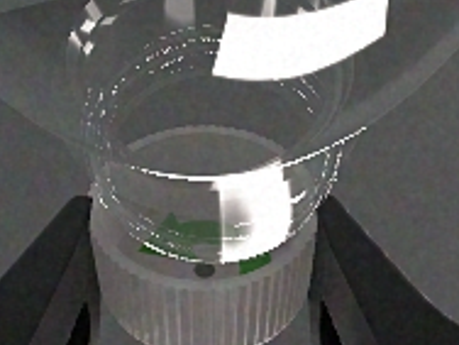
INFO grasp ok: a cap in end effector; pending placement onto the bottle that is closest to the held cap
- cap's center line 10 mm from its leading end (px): [203, 247]
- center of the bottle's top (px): [213, 158]
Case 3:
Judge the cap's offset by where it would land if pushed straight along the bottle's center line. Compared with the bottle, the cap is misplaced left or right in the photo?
Left
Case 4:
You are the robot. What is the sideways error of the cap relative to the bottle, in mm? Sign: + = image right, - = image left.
-1.5 mm
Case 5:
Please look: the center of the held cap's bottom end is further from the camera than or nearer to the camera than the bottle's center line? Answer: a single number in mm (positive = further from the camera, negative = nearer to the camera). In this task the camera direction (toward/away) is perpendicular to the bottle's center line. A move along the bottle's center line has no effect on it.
+1.6
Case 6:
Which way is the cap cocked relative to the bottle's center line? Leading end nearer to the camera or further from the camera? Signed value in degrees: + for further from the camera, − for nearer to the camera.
+17
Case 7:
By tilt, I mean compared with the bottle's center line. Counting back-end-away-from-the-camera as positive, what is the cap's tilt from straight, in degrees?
-17 degrees
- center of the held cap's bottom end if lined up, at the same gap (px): [215, 210]
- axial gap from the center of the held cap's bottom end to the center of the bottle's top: 13.9 mm
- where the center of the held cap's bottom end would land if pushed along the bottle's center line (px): [199, 147]
